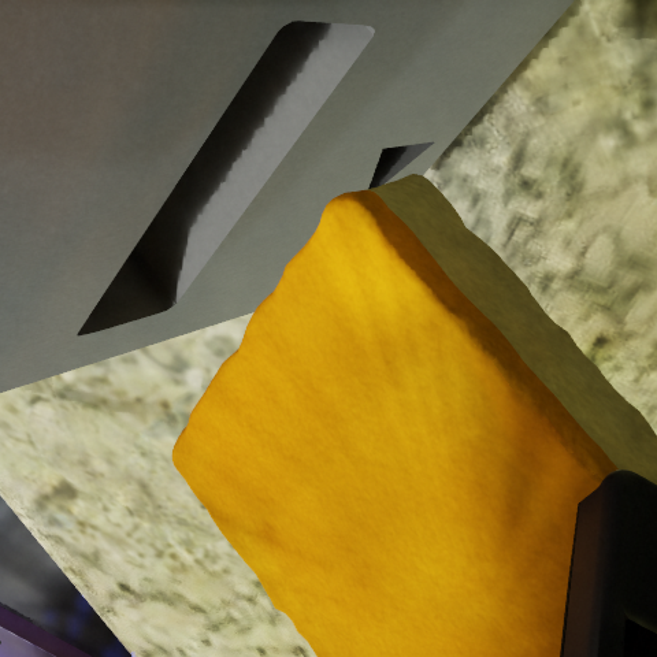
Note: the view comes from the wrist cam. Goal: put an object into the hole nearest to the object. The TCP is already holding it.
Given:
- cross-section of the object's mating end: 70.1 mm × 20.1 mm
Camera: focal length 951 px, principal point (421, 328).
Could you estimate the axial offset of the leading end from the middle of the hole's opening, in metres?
0.0223 m

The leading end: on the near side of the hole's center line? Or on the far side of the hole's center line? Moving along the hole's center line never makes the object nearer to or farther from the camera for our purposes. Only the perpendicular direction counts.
far side

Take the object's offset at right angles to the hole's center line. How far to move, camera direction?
2.9 mm toward the camera.

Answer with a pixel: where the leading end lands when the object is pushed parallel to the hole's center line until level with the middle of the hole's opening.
(198, 215)

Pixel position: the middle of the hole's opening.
(217, 192)

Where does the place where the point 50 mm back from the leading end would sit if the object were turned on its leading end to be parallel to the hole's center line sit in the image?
(463, 570)

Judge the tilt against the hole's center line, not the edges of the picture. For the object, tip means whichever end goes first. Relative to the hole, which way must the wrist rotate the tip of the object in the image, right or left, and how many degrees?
Right, 2 degrees

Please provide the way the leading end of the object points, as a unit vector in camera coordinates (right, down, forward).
[-0.64, -0.75, 0.19]

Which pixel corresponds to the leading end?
(275, 318)

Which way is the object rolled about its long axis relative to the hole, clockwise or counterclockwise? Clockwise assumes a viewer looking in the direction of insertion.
counterclockwise

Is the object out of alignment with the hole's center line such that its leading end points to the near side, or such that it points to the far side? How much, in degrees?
far side, 1°
